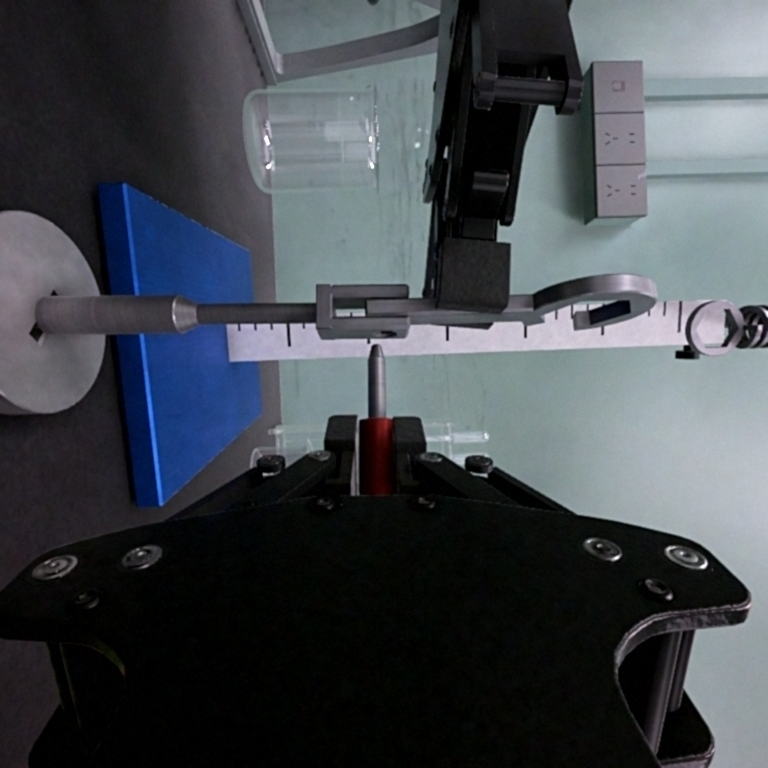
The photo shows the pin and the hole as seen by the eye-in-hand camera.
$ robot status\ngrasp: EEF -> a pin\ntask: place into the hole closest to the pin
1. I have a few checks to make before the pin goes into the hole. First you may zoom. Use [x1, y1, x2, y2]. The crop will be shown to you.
[270, 280, 440, 450]
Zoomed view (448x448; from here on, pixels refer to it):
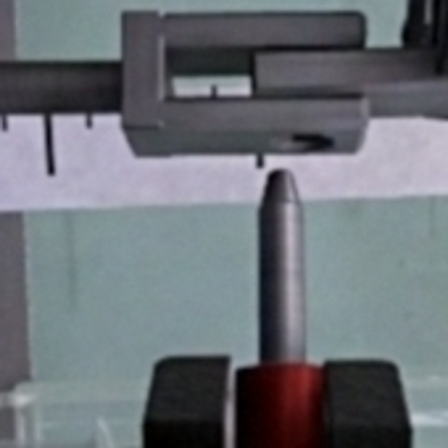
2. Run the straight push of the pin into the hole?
No. Tilt the pin's rear end 4 degrees away from the viewer, pivoting on its leading end. Shift the pin 3 mm to the right. Then guide it straight in.
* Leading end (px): (280, 171)
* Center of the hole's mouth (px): (302, 141)
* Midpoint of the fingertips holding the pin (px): (278, 434)
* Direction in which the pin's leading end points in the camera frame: [-0.02, -0.97, 0.24]
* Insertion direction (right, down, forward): [-0.01, -0.98, 0.18]
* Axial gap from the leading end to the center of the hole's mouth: 3 mm
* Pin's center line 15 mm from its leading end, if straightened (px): (281, 308)
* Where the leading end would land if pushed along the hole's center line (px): (279, 141)
